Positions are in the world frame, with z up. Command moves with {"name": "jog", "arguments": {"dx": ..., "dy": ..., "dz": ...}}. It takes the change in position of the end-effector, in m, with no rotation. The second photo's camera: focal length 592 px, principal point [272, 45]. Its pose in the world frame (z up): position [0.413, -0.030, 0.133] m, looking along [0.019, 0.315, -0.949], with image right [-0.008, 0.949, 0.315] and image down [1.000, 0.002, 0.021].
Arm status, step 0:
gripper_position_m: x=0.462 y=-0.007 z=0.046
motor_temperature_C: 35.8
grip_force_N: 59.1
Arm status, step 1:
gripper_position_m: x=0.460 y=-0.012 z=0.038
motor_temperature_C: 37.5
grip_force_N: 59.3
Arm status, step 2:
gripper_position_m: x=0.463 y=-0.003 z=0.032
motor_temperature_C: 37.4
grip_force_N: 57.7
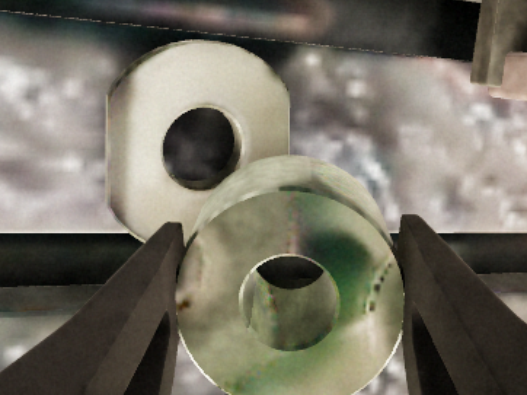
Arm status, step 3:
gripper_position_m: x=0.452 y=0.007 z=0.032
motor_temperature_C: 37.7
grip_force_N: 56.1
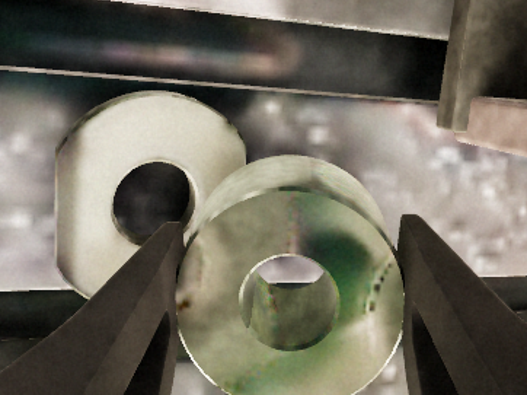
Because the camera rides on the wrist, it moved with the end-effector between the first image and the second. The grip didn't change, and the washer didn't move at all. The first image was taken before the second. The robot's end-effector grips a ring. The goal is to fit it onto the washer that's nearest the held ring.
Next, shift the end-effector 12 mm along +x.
{"name": "jog", "arguments": {"dx": 0.012, "dy": 0.000, "dz": 0.000}}
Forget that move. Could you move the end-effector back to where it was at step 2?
{"name": "jog", "arguments": {"dx": 0.011, "dy": -0.010, "dz": 0.000}}
